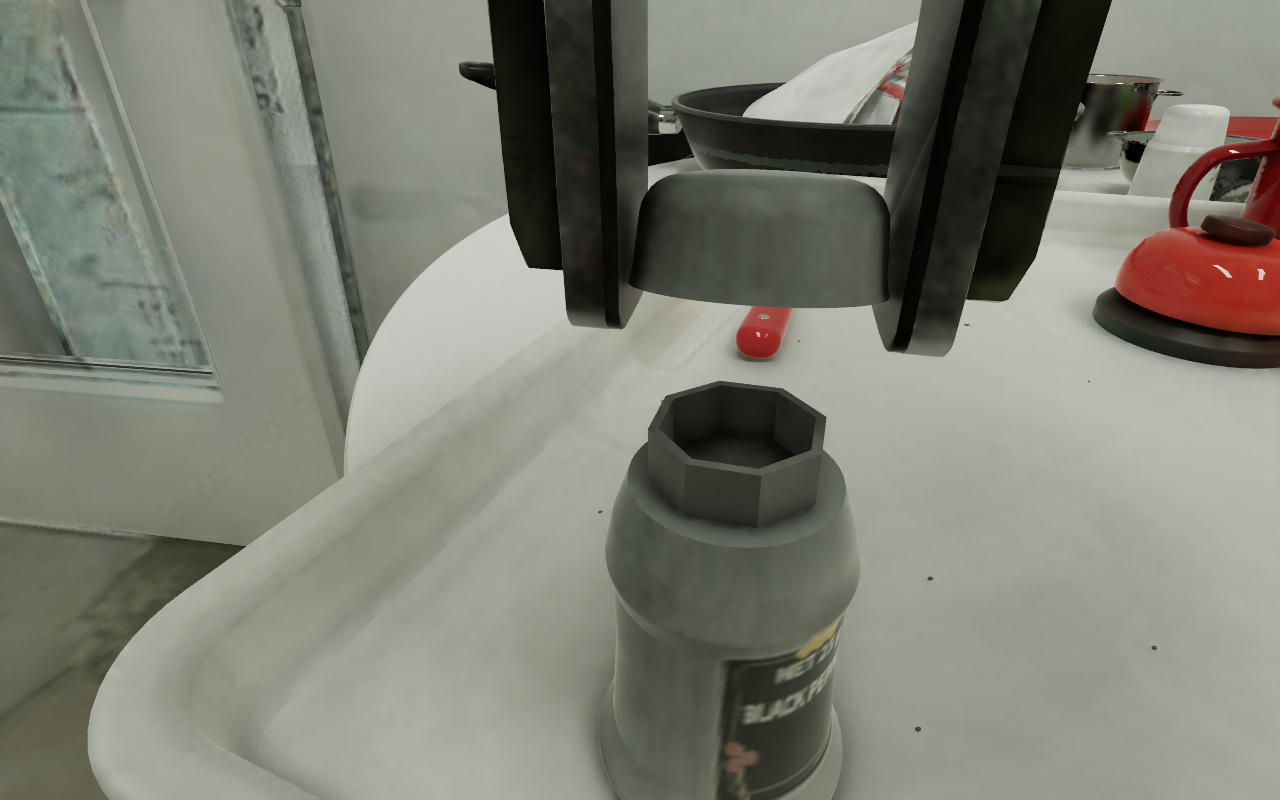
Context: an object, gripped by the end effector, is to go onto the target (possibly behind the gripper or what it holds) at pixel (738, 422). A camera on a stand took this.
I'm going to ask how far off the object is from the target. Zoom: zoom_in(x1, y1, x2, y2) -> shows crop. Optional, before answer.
zoom_in(530, 80, 990, 540)
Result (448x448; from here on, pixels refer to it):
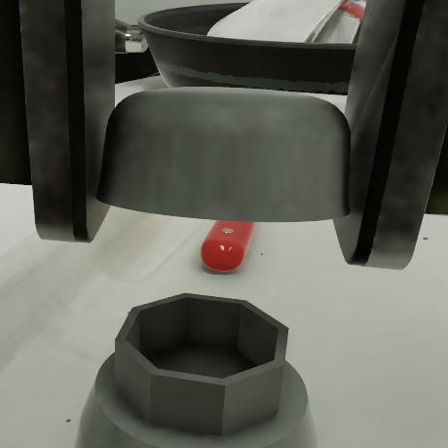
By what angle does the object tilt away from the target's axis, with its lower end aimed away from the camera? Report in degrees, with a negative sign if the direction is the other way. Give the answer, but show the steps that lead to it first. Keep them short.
If it were straight, the object would be seen about 70° from end-on
It's seen about 83° from end-on
Its back end leans 83 - 70 = 13° farther from the camera, so its lower end points closer to the camera
=> -13
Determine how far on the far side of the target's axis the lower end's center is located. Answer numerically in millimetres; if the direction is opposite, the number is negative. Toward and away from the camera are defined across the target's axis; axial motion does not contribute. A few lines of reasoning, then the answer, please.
Lower end at (219, 201), target at (202, 333)
Gap along the axis ≈ 20.4 mm
Pushed straight on, it lands at (209, 339)
Its miss has a component of 5.5 px closer to the camera
Scale that way ≈ 3.69 px/mm
Offset = 5.5 / 3.69 = 1.5 mm
=> -1.5
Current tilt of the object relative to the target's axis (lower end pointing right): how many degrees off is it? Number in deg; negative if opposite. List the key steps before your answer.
Lower end at (219, 201)
10 mm back along its center line: (226, 118)
If it were straight, that would be at (225, 120)
The difference has a component of 1.5 px right
At about 8.5 px/mm, that's 1.5 / 8.5 = 0.2 mm
Its back end leans asin(0.2 / 10) = 1° that way, so its lower end points left
=> -1
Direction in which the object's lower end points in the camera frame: [-0.04, 0.96, 0.29]
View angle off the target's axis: 59°
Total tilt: 13°
